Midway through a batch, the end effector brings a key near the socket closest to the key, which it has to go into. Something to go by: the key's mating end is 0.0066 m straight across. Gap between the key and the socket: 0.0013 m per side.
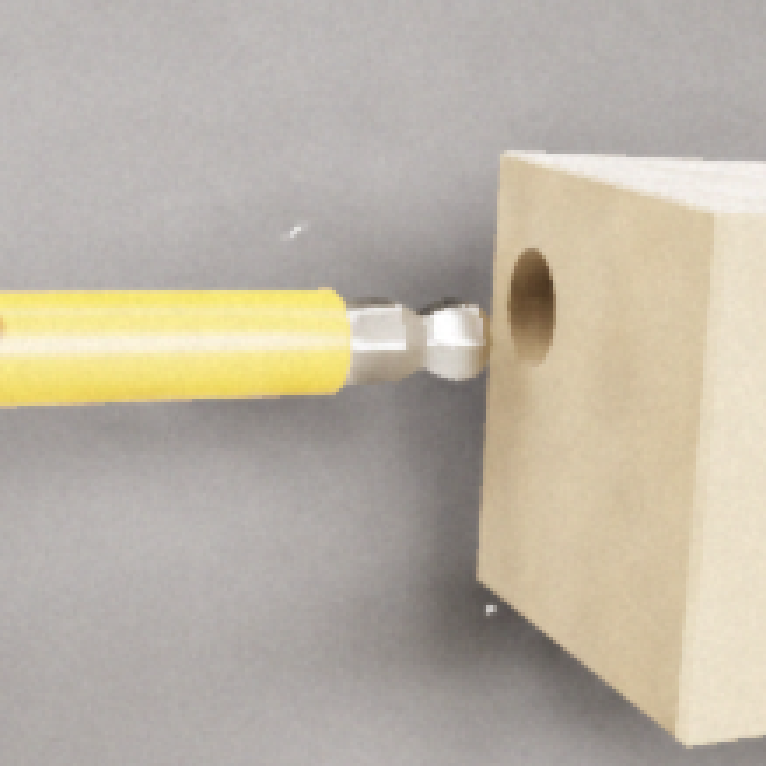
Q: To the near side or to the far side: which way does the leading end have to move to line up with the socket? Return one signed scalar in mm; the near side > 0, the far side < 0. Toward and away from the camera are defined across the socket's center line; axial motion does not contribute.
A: 4.2
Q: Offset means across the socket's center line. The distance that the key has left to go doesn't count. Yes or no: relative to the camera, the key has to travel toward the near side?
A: Yes
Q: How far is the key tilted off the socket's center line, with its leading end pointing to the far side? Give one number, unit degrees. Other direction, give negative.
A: 1.1
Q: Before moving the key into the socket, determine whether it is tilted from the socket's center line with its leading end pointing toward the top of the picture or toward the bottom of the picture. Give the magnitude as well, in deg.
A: up, 0.6°
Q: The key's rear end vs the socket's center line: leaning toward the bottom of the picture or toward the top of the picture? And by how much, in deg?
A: down, 0.6°
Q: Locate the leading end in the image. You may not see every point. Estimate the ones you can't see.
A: [481, 338]
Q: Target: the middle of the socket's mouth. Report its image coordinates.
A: [531, 307]
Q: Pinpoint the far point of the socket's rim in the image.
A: [508, 308]
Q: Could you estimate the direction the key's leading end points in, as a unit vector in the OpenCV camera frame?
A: [0.83, -0.03, 0.56]
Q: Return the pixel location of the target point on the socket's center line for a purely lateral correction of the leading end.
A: [501, 308]
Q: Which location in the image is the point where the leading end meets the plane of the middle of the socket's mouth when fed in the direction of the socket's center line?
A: [510, 337]
